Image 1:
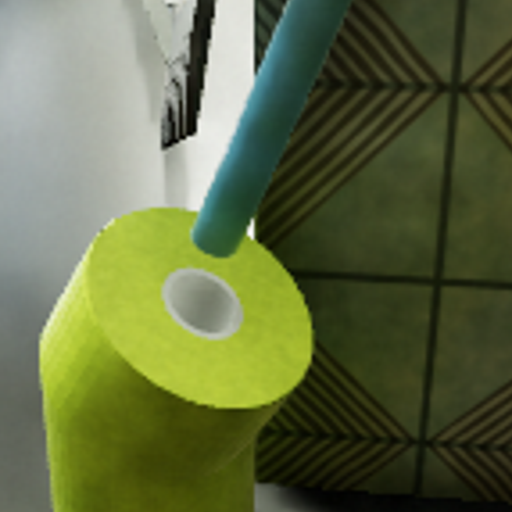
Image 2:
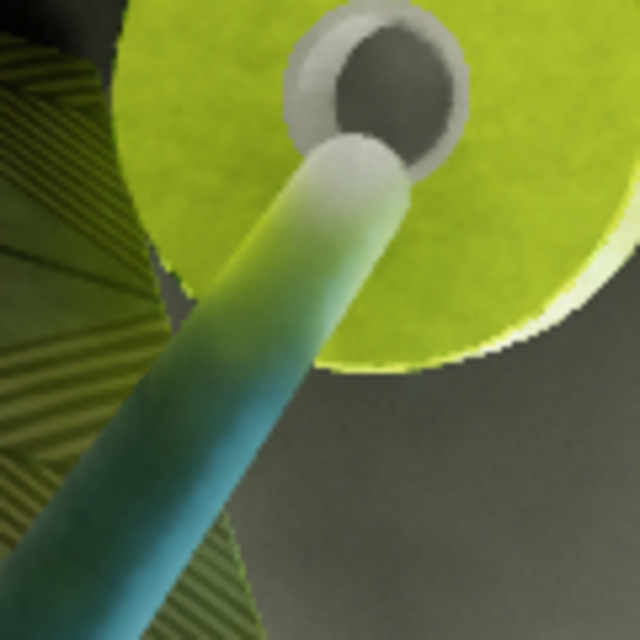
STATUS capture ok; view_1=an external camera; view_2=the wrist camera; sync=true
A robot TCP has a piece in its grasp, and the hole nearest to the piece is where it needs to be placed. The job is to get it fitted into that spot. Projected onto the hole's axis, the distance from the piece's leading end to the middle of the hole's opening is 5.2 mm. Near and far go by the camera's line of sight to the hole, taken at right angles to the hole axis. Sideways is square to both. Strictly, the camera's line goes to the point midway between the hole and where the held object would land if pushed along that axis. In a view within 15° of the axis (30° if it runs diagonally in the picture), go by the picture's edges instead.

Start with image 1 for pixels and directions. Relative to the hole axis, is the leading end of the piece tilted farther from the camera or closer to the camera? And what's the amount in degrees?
Closer, 11°
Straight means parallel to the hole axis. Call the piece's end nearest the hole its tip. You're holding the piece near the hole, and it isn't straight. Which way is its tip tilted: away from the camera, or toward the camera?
toward
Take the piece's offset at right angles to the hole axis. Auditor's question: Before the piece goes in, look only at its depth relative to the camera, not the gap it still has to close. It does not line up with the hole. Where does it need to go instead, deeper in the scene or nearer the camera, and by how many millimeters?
Nearer the camera, 4.4 mm
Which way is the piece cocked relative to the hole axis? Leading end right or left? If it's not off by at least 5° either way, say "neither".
Right
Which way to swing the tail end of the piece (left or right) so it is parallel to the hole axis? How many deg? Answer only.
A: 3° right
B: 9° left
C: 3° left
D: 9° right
D
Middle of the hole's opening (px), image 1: [203, 302]
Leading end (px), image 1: [212, 246]
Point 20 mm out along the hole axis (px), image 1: [270, 206]
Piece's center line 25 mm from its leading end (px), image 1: [283, 83]
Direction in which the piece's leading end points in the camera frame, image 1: [-0.34, 0.75, 0.57]
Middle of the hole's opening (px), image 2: [375, 95]
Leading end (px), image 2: [356, 187]
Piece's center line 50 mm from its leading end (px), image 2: [184, 436]
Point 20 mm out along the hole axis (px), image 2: [313, 88]
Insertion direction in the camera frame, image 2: [0.27, -0.19, 0.94]
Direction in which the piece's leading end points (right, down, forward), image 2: [0.26, -0.42, 0.87]
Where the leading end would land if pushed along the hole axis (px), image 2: [371, 186]
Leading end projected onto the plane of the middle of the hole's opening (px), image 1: [196, 270]
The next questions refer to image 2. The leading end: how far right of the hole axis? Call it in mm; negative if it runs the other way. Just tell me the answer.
-0.1
